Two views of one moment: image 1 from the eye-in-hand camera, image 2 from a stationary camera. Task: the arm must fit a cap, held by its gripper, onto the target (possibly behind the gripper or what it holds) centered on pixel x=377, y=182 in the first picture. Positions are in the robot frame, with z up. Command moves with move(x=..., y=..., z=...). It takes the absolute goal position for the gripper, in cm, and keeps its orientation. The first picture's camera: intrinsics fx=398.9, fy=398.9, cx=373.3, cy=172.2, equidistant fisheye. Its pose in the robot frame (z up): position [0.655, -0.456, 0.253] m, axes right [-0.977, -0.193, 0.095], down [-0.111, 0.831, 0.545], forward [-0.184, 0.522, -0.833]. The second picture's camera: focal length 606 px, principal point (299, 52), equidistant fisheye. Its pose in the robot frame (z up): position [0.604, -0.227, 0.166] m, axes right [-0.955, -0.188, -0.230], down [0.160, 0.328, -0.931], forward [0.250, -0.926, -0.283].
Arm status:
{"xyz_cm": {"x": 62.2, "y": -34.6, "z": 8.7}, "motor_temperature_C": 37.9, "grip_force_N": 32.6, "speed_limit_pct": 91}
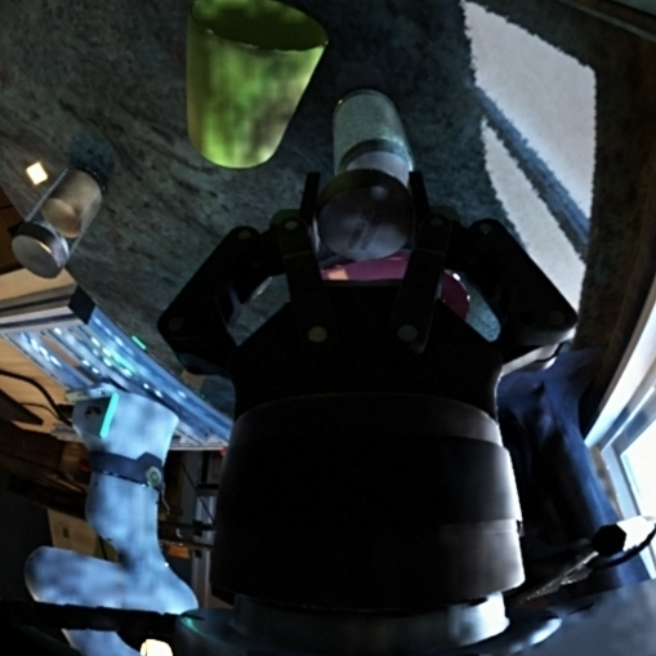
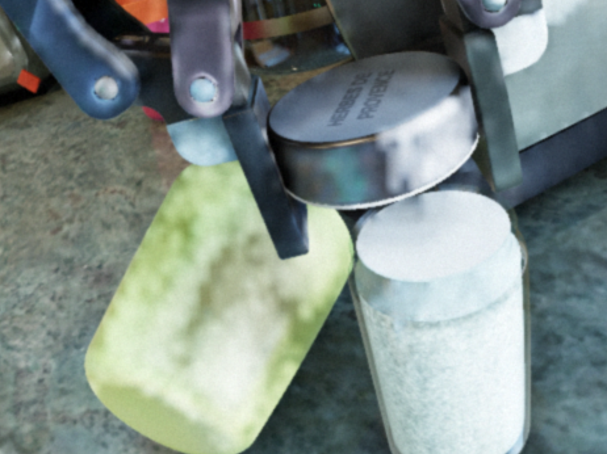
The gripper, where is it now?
{"x": 62.2, "y": -34.6, "z": 8.7}
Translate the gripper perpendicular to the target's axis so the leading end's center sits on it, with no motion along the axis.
move(x=61.3, y=-34.6, z=8.7)
